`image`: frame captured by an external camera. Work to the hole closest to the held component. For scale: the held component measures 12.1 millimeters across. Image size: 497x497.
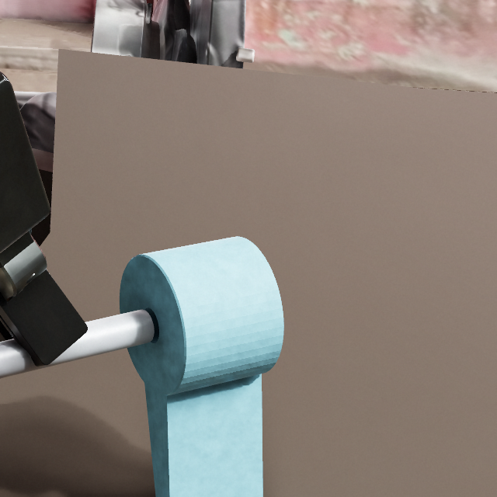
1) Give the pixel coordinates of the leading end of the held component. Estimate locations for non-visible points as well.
(145, 325)

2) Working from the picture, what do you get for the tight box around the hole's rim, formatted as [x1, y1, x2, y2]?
[142, 307, 159, 343]

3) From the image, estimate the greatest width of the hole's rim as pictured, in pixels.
36

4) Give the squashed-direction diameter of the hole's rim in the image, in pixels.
15

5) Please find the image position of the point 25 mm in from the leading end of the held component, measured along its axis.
(84, 340)

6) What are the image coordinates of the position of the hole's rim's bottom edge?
(154, 343)

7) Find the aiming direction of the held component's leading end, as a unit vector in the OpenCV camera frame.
[0.82, -0.18, 0.54]

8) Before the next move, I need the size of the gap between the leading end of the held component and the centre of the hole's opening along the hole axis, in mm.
2.1

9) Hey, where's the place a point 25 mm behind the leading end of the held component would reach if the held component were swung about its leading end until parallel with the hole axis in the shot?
(82, 339)

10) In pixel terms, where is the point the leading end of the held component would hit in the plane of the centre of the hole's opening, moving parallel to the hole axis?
(151, 324)

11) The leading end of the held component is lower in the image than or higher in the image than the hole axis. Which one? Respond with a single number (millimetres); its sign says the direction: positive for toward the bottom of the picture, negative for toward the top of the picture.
-0.3

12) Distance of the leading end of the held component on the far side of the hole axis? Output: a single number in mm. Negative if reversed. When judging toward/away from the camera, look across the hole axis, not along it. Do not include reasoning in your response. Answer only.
-0.4

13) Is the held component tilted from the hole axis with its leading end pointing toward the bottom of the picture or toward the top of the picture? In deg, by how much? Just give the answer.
1 deg up

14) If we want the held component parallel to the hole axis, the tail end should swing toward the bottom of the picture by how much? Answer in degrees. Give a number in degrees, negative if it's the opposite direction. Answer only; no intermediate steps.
-1

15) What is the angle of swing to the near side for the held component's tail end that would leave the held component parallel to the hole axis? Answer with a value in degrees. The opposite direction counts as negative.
-4
